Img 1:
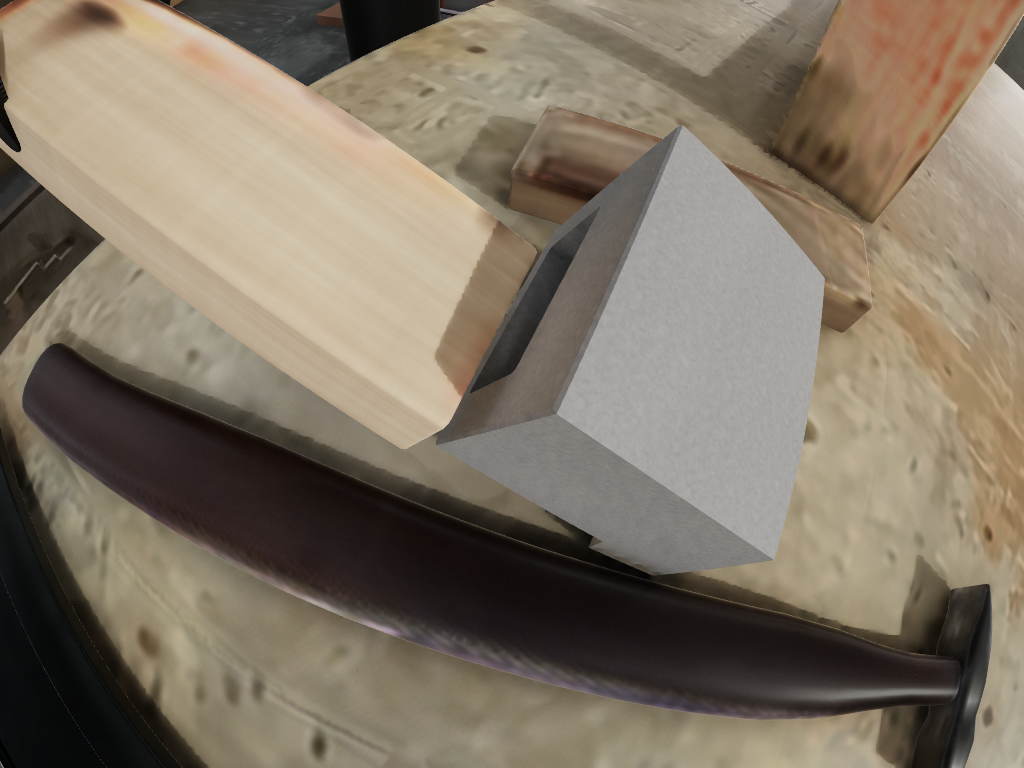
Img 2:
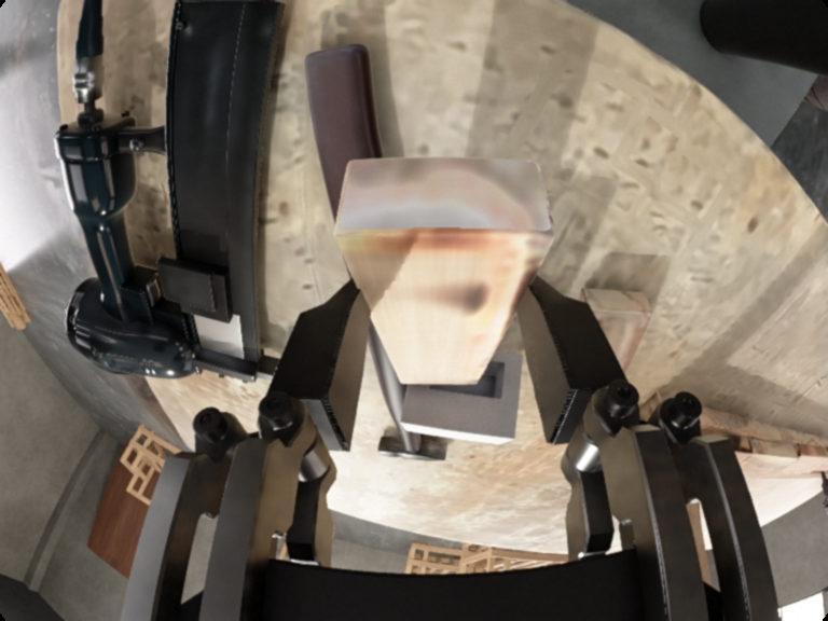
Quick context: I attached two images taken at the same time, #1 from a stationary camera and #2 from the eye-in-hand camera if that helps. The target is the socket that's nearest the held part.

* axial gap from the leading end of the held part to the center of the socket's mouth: 6.2 mm
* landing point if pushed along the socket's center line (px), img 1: [497, 364]
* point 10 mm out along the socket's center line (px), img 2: [468, 371]
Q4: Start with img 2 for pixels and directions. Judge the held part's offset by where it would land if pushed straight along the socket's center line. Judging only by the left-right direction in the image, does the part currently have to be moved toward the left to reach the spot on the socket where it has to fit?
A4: No
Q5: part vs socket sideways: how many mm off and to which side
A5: 18.4 mm, left
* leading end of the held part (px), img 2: [439, 366]
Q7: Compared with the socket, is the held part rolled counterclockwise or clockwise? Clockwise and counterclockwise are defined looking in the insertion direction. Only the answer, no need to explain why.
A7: counterclockwise
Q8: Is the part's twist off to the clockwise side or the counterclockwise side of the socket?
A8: counterclockwise
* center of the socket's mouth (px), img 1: [536, 297]
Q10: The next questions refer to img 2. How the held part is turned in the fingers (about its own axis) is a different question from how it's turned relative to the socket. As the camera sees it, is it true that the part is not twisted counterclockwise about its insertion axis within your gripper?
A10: Yes
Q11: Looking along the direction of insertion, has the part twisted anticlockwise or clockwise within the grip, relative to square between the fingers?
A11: clockwise
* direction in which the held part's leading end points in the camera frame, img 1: [0.78, 0.55, 0.29]
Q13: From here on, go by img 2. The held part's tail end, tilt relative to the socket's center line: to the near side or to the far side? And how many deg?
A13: 2 degrees to the near side
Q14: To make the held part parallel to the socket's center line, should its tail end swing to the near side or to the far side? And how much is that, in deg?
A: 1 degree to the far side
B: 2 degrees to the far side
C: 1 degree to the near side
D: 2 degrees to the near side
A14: B
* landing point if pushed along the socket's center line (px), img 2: [438, 368]
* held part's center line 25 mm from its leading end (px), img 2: [439, 355]
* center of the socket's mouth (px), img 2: [466, 375]
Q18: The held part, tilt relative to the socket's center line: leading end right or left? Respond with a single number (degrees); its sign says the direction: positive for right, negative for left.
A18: 0
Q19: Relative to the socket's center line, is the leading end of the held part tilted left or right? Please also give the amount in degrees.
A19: 0 degrees
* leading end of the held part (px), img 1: [473, 348]
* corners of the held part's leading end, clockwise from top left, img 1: [490, 295], [541, 249], [448, 429], [404, 452]
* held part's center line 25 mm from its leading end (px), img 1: [375, 278]
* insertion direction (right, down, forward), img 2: [0.06, 0.42, 0.91]
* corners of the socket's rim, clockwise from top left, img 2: [432, 352], [505, 362], [501, 399], [426, 388]
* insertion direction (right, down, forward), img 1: [0.80, 0.54, 0.27]
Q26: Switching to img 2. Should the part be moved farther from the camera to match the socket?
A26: No
